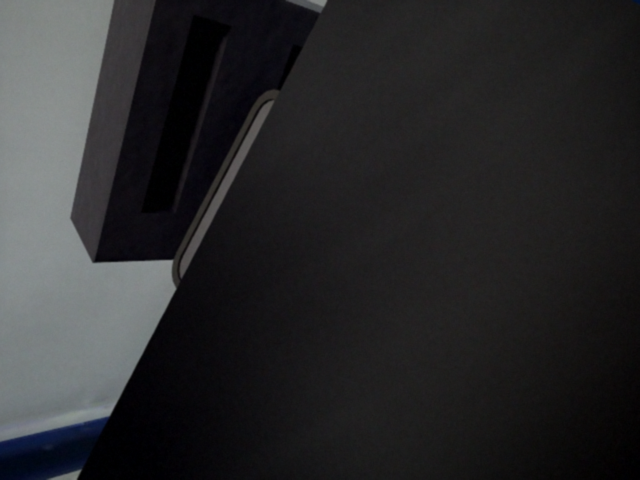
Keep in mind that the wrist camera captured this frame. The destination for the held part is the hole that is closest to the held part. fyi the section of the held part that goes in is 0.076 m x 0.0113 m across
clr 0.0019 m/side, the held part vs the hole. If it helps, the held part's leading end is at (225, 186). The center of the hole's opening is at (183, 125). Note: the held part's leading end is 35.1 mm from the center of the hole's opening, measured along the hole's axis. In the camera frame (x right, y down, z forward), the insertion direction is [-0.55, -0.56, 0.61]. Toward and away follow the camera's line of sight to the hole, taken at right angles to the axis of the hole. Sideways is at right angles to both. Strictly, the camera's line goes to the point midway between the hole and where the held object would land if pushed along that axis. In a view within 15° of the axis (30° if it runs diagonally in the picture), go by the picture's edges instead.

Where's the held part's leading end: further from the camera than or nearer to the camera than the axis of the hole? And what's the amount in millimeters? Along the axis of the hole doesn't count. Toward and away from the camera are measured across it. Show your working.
Leading end at (225, 186), hole at (183, 125)
Gap along the axis ≈ 35.1 mm
Pushed straight in, it lands at (185, 141)
Its miss has a component of 13.4 px further from the camera
Scale that way ≈ 2.24 px/mm
Offset = 13.4 / 2.24 = 6.0 mm
Final answer: further, 6.0 mm
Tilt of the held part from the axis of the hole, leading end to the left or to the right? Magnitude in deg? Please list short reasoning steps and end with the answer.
Leading end at (225, 186)
10 mm back along its center line: (240, 199)
If it were straight, that would be at (238, 201)
The difference has a component of 2.1 px to the right
At about 2.95 px/mm, that's 2.1 / 2.95 = 0.7 mm
Its back end leans asin(0.7 / 10) = 4° that way, so its leading end points to the left
Final answer: left, 4 deg
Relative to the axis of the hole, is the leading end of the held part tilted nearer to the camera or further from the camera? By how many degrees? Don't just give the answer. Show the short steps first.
Leading end at (225, 186)
10 mm back along its center line: (240, 199)
If it were straight, that would be at (238, 201)
The difference has a component of 0.3 px nearer to the camera
At about 2.17 px/mm, that's 0.3 / 2.17 = 0.1 mm
Its back end leans asin(0.1 / 10) = 1° that way, so its leading end points further from the camera
Final answer: further, 1 deg
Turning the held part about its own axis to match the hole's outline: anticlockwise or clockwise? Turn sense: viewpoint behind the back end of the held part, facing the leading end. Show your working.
Across its leading end, its midline runs from (183, 266) to (271, 100)
Matched to the hole, that would run from (202, 266) to (252, 93)
So it's rolled about 14° clockwise
Final answer: anticlockwise
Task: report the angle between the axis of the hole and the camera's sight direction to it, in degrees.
34 deg
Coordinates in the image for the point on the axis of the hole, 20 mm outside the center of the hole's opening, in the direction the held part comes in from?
(205, 149)
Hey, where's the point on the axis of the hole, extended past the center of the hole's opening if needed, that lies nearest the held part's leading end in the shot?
(224, 169)
